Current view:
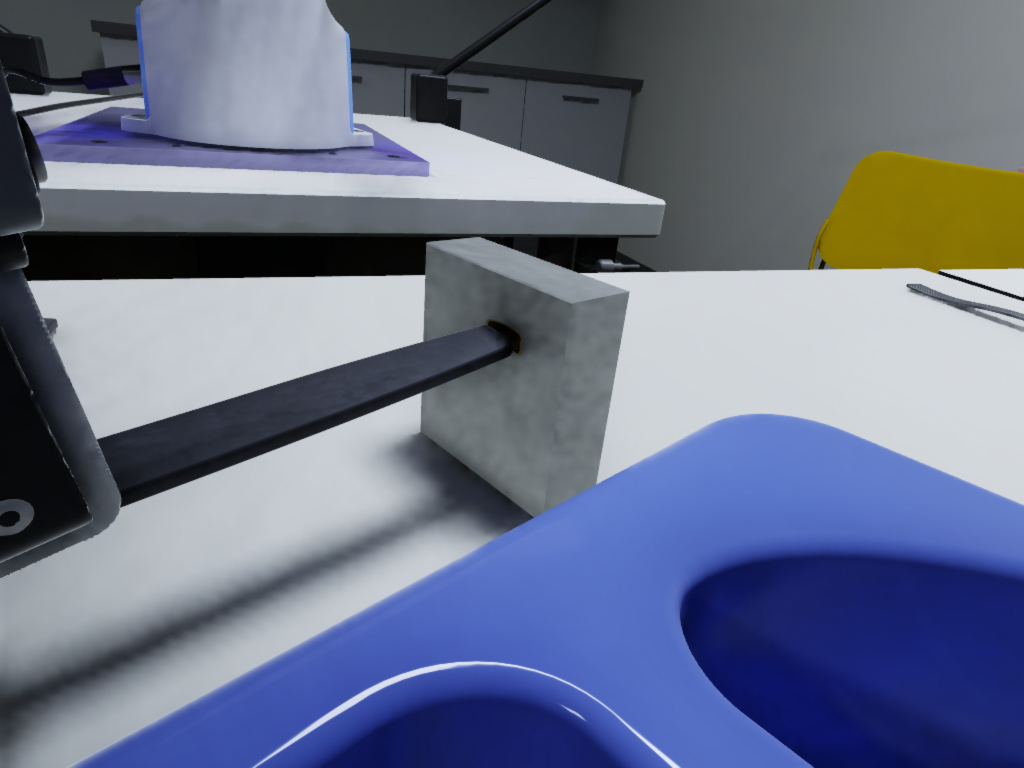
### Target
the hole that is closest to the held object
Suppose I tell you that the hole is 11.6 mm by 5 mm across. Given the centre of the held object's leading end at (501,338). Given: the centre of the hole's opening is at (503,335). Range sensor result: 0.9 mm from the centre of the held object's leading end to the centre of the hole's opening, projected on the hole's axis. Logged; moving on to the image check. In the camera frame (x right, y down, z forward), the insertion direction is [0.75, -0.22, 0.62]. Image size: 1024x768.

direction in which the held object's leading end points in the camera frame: [0.72, -0.29, 0.63]
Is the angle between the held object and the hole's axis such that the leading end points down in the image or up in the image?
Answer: up
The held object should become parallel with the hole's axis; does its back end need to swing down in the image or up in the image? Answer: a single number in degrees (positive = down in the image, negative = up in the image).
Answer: -4
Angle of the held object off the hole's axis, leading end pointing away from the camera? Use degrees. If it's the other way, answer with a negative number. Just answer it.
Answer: 1
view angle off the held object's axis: 50°
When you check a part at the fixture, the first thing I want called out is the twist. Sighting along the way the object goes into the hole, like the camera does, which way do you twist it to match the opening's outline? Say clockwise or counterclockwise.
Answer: counterclockwise
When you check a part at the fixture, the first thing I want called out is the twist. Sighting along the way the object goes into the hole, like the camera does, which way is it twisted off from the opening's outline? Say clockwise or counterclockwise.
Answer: clockwise
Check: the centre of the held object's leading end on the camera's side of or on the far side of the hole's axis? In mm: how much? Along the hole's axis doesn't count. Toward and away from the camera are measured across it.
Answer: camera's side, 0.2 mm
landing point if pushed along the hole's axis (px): (504,337)
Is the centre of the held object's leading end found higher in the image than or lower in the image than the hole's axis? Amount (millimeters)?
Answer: lower, 0.5 mm
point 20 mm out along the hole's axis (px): (431,351)
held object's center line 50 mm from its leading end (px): (297,405)
